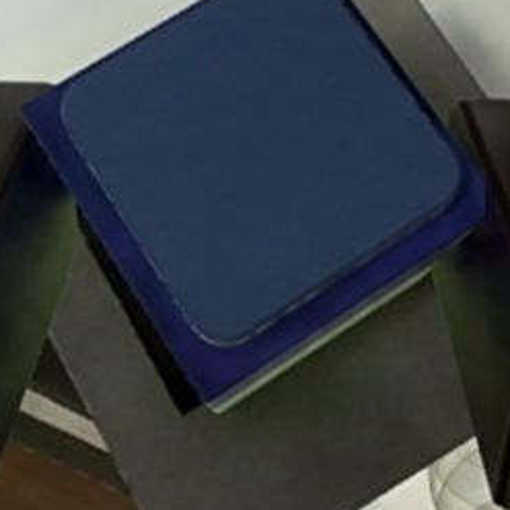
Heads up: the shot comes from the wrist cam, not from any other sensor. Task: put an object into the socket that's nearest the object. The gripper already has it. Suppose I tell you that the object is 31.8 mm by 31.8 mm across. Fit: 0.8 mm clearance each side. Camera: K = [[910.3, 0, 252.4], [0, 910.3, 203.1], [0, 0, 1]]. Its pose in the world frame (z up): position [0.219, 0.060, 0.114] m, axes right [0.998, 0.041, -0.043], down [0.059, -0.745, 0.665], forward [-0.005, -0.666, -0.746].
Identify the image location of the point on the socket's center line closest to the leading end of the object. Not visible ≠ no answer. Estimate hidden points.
[228, 238]
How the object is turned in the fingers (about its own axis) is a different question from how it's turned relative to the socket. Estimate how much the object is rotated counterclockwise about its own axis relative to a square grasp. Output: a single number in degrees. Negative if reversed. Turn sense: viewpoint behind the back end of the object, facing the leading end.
35
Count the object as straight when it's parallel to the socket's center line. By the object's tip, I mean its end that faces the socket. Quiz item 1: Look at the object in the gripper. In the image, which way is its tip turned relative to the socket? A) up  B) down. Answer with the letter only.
A
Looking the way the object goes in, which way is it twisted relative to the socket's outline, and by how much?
Counterclockwise, 3°
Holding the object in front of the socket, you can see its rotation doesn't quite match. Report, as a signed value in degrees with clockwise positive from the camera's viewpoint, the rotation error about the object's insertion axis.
-3 degrees
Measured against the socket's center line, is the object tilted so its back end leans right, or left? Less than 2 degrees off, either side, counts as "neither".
neither
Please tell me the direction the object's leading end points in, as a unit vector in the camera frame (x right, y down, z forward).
[-0.01, 0.25, 0.97]
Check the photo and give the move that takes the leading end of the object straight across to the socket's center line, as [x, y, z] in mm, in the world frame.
[-3.3, 0.2, -0.3]
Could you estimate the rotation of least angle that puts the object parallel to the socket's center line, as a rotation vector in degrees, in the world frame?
[-3, 0, 0]
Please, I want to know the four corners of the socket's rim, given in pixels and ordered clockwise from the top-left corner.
[58, 196], [272, 83], [402, 285], [179, 417]
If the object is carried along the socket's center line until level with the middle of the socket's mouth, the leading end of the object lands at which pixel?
[253, 245]
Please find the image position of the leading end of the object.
[253, 242]
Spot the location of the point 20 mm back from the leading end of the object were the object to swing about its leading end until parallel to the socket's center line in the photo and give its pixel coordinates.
[257, 196]
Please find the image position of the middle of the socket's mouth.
[228, 240]
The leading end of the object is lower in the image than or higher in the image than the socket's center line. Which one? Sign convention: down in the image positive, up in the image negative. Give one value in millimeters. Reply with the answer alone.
0.6
